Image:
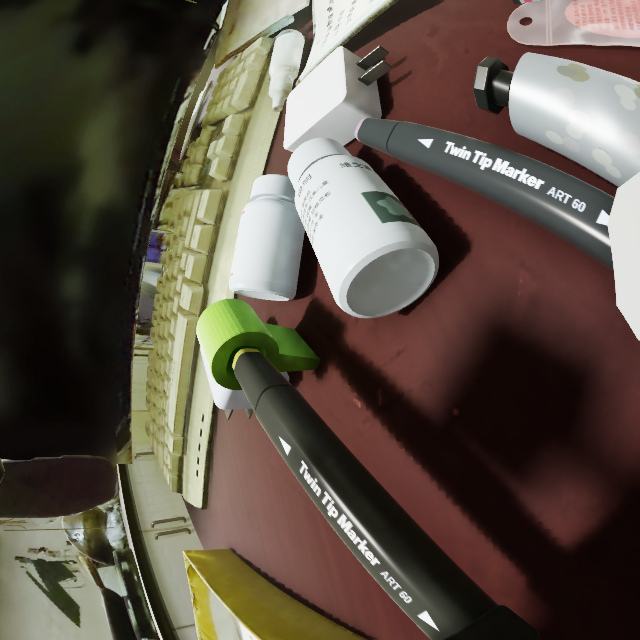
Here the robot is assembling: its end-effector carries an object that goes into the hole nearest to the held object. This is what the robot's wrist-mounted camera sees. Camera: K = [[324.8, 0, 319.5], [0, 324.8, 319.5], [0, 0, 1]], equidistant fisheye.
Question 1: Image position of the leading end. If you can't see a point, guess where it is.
(245, 359)
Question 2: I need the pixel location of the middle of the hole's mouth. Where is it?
(246, 362)
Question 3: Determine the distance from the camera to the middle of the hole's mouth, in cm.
13.0 cm
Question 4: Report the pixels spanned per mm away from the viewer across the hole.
1.9
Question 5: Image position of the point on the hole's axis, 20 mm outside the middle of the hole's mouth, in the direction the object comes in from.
(265, 395)
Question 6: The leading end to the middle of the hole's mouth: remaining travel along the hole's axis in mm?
1 mm
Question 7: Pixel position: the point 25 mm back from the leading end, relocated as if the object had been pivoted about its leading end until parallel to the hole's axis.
(270, 402)
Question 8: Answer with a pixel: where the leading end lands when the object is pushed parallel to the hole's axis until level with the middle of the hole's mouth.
(244, 357)
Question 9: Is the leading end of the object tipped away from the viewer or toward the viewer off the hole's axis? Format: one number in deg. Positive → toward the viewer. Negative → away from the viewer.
1
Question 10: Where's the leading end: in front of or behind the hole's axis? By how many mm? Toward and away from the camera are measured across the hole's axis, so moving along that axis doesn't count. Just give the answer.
3 mm in front
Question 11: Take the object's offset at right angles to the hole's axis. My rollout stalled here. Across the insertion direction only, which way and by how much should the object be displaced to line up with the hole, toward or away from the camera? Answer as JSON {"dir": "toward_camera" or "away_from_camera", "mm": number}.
{"dir": "away_from_camera", "mm": 3}
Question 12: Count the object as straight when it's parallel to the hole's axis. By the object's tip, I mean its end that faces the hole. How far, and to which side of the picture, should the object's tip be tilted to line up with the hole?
4° to the right
